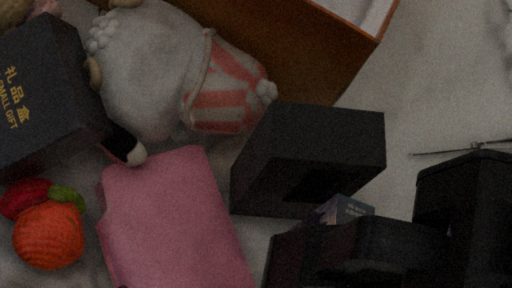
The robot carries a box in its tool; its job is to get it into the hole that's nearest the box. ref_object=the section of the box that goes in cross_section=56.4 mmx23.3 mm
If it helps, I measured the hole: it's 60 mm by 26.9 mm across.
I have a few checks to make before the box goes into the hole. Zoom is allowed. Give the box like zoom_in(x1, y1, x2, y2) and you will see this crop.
zoom_in(250, 128, 410, 288)
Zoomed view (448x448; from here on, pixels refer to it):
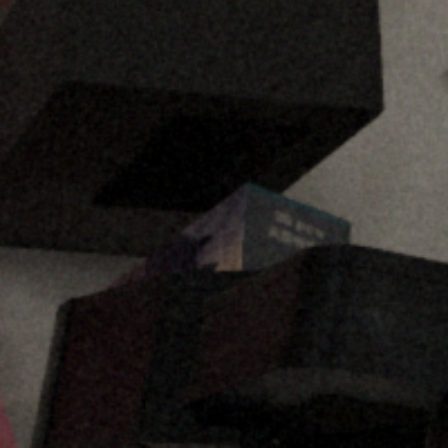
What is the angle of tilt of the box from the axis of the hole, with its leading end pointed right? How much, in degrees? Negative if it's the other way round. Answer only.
5.2
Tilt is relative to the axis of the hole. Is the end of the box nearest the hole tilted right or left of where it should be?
right
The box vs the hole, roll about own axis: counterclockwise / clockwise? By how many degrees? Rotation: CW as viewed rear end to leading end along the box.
12.6° clockwise
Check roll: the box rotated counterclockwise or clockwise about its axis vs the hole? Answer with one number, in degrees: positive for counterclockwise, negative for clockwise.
-12.6
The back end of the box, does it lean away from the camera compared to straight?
No
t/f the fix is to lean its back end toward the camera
false
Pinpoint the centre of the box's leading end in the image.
(220, 255)
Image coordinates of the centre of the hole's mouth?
(194, 168)
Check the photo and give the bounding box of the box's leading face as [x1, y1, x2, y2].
[100, 178, 353, 323]
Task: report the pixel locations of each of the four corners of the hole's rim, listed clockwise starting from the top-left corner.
(174, 114), (312, 127), (211, 213), (89, 203)
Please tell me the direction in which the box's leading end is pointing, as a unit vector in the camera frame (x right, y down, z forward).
[0.13, -0.82, 0.56]
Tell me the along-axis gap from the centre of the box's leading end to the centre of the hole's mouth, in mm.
17.9
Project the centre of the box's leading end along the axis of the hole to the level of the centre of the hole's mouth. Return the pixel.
(219, 168)
